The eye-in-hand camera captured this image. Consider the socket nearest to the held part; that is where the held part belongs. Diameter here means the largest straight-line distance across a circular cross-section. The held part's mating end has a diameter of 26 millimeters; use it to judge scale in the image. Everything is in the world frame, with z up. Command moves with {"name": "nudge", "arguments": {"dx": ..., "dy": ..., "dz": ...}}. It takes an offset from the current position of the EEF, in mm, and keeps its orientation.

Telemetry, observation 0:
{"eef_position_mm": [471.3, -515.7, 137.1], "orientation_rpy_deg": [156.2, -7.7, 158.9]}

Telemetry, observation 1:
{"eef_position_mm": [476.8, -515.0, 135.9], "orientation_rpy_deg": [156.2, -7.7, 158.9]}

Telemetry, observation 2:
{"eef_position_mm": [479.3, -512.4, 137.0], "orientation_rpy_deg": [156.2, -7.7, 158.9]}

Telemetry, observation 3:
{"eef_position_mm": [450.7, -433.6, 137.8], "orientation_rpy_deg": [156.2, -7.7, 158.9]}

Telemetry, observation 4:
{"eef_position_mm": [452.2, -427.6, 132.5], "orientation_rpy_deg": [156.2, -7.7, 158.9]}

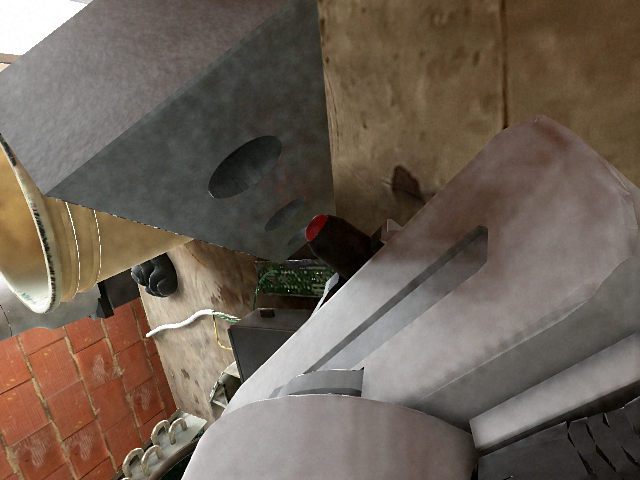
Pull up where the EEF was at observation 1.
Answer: [476.8, -515.0, 135.9]
